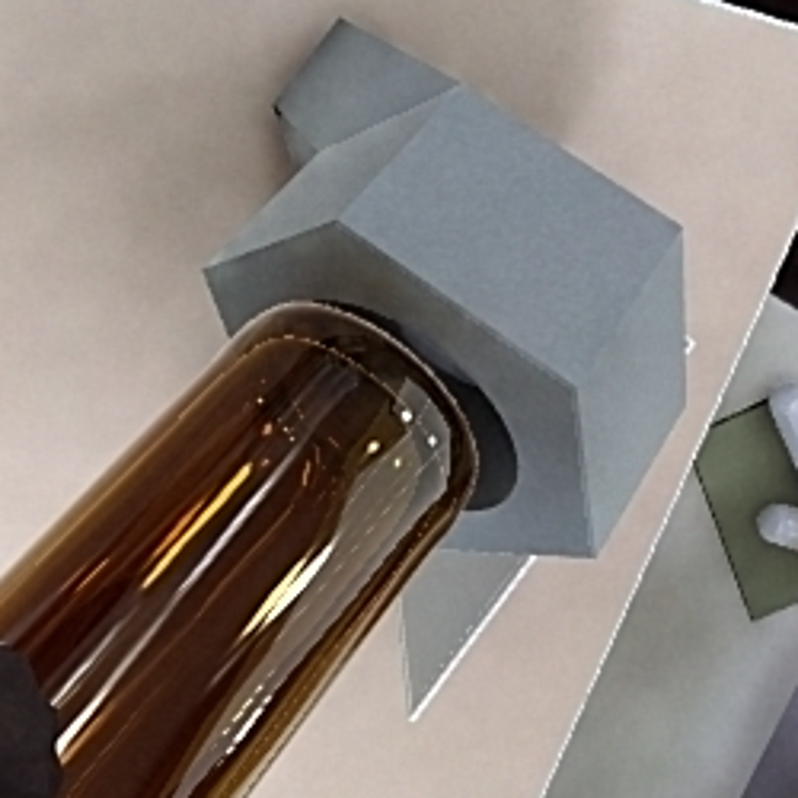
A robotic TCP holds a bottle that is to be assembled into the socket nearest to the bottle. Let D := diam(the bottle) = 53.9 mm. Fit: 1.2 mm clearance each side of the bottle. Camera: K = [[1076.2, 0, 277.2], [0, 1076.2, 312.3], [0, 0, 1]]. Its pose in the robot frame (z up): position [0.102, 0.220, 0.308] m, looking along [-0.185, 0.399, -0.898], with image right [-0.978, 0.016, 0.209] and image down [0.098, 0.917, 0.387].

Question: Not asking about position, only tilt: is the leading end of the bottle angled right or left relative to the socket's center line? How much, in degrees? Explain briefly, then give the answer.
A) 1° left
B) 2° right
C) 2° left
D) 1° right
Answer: Leading end at (370, 395)
50 mm back along its center line: (201, 592)
If it were straight, that would be at (209, 596)
The difference has a component of 9.0 px left
At about 5.9 px/mm, that's 9.0 / 5.9 = 1.5 mm
Its rear end leans asin(1.5 / 50) = 2° that way, so its leading end points right
Answer: B
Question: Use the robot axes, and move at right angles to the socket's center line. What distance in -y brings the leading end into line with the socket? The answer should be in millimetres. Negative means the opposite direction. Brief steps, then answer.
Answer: Move right ≈ 4.5 mm, along [-0.68, 0.53, 0.51]
Move away from the camera ≈ 4.3 mm, along [0.10, 0.76, -0.64]
y: 4.5 × 0.53 + 4.3 × 0.76 = 5.7 mm
Answer: -5.7
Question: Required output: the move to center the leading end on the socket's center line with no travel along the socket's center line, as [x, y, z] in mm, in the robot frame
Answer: [-2.6, 5.6, -0.4]
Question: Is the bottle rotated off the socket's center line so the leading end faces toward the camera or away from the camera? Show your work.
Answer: Leading end at (370, 395)
50 mm back along its center line: (201, 592)
If it were straight, that would be at (209, 596)
The difference has a component of 2.5 px away from the camera
At about 1.67 px/mm, that's 2.5 / 1.67 = 1.5 mm
Its rear end leans asin(1.5 / 50) = 2° that way, so its leading end points toward the camera
Answer: toward
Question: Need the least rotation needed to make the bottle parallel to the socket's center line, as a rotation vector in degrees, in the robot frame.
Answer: [1, -2, 0]
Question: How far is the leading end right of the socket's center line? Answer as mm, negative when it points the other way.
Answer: -4.5
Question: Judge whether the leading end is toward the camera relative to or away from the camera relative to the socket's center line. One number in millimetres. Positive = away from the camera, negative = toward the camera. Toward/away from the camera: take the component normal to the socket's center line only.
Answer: -4.3
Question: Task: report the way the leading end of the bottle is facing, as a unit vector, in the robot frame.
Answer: [-0.75, -0.39, -0.53]
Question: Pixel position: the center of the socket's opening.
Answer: (388, 410)
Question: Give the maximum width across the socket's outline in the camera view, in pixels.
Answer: 290 px
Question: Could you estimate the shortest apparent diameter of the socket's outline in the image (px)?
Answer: 141 px
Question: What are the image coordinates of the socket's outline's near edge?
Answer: (439, 349)
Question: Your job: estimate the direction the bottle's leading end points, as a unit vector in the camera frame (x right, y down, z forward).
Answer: [0.62, -0.64, 0.46]
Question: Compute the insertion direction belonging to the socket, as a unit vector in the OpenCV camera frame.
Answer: [0.59, -0.64, 0.49]
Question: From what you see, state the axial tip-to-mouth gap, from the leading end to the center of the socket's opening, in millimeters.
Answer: 2.4 mm
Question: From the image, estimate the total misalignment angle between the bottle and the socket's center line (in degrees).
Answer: 2°
